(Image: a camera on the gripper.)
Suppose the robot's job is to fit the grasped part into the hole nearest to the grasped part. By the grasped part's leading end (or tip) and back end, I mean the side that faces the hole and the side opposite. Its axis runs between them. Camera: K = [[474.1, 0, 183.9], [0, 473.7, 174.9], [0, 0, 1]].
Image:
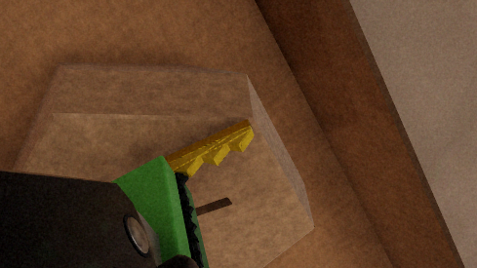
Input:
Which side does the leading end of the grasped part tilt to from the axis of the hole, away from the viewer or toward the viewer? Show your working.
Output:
Leading end at (160, 163)
10 mm back along its center line: (159, 186)
If it were straight, that would be at (158, 192)
The difference has a component of 5.3 px toward the viewer
At about 2.82 px/mm, that's 5.3 / 2.82 = 1.9 mm
Its back end leans asin(1.9 / 10) = 11° that way, so its leading end points away from the viewer
Answer: Away

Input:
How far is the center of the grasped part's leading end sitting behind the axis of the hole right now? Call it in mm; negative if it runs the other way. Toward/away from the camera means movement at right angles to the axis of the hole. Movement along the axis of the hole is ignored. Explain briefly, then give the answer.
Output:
Leading end at (160, 163), hole at (155, 226)
Gap along the axis ≈ 4.4 mm
Pushed straight in, it lands at (161, 152)
Its miss has a component of 73.6 px toward the viewer
Scale that way ≈ 2.36 px/mm
Offset = 73.6 / 2.36 = 31.2 mm
Answer: -31.2

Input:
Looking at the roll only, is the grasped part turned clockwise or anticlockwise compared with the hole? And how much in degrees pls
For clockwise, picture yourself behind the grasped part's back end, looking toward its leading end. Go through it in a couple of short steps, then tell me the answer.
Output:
Across its leading end, its midline runs from (79, 200) to (249, 122)
Matched to the hole, that would run from (80, 201) to (249, 121)
So it's rolled about 1° clockwise
Answer: 1° clockwise

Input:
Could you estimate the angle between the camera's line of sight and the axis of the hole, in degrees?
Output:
52
